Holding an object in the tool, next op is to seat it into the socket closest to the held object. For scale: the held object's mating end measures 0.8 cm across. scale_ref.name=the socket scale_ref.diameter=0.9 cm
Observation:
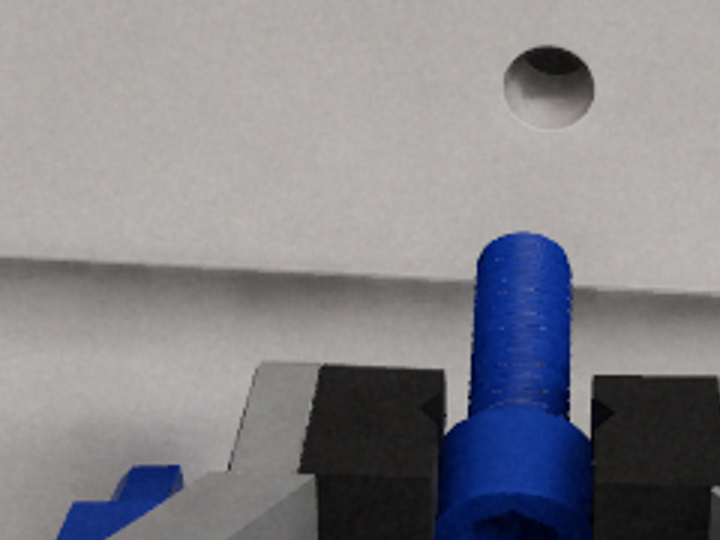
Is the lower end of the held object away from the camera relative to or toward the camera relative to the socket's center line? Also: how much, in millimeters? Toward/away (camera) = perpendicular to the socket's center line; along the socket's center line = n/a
Away, 1.7 mm

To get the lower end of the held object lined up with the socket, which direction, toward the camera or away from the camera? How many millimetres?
Toward, 1.7 mm

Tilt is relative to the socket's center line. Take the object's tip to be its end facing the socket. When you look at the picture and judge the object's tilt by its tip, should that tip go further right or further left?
The tip should go further right.

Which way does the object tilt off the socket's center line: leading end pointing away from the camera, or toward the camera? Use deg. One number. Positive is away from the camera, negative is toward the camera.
-18

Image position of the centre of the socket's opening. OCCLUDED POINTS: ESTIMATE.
(548, 89)

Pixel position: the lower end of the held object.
(524, 265)

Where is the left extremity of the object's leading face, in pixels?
(476, 260)

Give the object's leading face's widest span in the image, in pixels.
96 px

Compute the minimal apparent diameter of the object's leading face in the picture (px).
65 px

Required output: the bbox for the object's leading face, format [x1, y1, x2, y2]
[476, 231, 572, 297]

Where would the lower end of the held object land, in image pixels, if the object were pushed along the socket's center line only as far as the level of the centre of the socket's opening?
(549, 104)

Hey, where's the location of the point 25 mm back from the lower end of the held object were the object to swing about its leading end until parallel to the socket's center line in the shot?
(498, 430)
